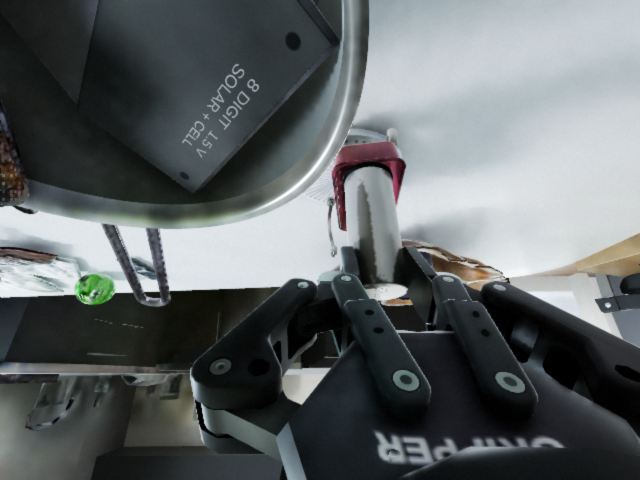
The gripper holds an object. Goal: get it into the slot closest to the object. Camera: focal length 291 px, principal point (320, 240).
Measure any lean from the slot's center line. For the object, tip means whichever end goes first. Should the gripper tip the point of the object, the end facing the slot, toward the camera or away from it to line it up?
Toward the camera
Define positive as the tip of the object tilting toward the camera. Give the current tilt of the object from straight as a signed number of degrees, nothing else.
-4
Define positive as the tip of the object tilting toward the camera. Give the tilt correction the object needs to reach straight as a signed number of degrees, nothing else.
4
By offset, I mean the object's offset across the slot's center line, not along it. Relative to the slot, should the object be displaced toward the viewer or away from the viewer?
Away from the viewer
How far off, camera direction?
35 mm too close to the camera.
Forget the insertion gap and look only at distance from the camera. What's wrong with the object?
Too close to the camera.
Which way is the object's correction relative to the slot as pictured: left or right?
Left
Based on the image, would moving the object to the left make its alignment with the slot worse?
No
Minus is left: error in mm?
2 mm
